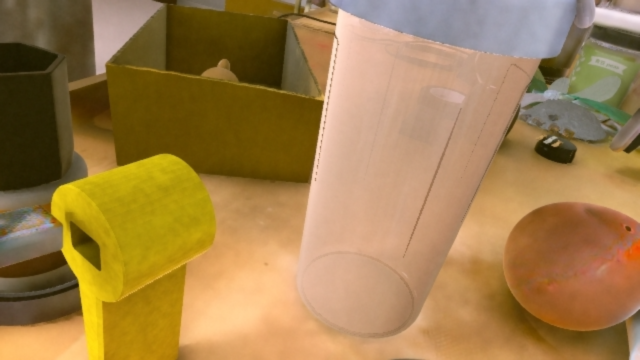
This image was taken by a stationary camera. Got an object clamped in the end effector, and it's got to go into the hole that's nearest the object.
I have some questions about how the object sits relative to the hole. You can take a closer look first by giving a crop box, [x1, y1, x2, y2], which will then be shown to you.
[0, 150, 160, 310]
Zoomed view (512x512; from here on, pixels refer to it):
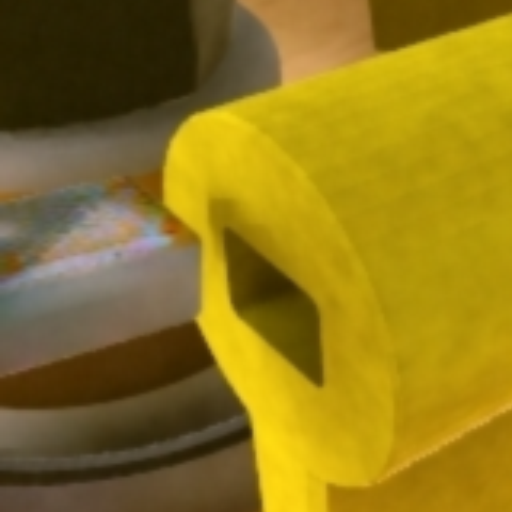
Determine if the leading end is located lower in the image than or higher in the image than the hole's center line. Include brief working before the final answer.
Leading end at (170, 244), hole at (272, 306)
Gap along the axis ≈ 5.4 mm
Pushed straight in, it lands at (231, 221)
Its miss has a component of 95.1 px up in the image
Scale that way ≈ 11.05 px/mm
Offset = 95.1 / 11.05 = 8.6 mm
Final answer: Higher
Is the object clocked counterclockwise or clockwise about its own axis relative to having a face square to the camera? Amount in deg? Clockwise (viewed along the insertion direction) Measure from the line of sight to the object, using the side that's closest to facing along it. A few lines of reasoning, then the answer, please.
Across its leading end, its midline runs from (169, 200) to (171, 286)
Square to the camera, that would run from (156, 196) to (183, 292)
So it's rolled about 33° clockwise
Final answer: 33° clockwise
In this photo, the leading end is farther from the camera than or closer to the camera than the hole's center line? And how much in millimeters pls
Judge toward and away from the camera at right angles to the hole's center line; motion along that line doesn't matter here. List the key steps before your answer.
Leading end at (170, 244), hole at (272, 306)
Gap along the axis ≈ 5.4 mm
Pushed straight in, it lands at (231, 221)
Its miss has a component of 1.7 px farther from the camera
Scale that way ≈ 4.48 px/mm
Offset = 1.7 / 4.48 = 0.4 mm
Final answer: 0.4 mm farther
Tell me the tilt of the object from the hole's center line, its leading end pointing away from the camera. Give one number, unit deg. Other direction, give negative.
2
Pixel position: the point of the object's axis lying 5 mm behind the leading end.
(108, 259)
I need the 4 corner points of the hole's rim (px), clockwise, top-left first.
(221, 220), (318, 303), (324, 394), (230, 310)
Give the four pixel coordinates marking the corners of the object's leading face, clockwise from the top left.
(133, 168), (207, 234), (208, 321), (135, 253)
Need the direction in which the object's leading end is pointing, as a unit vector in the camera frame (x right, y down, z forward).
[0.60, -0.19, 0.78]
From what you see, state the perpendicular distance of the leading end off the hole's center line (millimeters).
8.6
